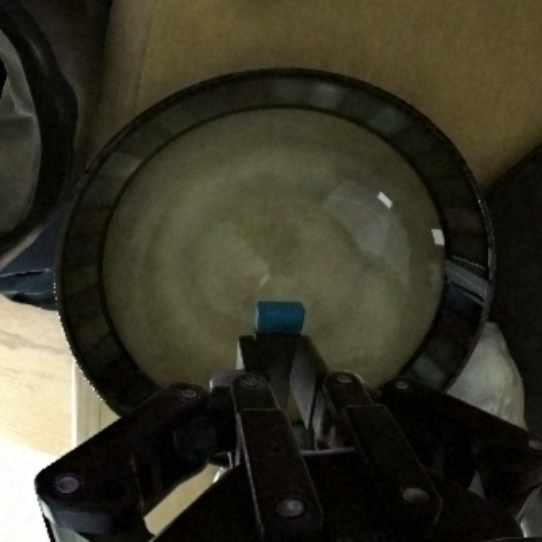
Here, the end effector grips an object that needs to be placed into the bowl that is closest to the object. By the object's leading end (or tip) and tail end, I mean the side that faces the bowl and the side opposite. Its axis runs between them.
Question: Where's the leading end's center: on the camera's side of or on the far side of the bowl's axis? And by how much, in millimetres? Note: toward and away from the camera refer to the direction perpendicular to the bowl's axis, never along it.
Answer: far side, 19.4 mm
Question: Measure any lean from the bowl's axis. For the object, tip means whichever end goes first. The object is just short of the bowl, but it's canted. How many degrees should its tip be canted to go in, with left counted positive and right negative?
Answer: -3°
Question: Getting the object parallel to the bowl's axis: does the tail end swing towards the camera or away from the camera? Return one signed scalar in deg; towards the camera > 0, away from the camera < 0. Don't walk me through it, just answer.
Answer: 4
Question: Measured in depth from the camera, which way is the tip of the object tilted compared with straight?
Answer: Toward the camera
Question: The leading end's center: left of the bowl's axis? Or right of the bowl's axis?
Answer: left
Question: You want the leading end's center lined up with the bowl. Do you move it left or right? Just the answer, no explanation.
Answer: right
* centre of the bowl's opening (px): (282, 320)
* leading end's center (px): (270, 370)
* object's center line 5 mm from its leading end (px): (271, 378)
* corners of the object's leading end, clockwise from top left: (256, 299), (303, 300), (279, 425), (242, 425)
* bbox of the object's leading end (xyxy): [242, 299, 303, 425]
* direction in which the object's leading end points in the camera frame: [0.03, -0.52, 0.86]
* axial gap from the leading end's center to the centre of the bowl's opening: 8.3 mm
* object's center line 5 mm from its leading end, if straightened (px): (270, 378)
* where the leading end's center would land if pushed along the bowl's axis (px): (269, 359)
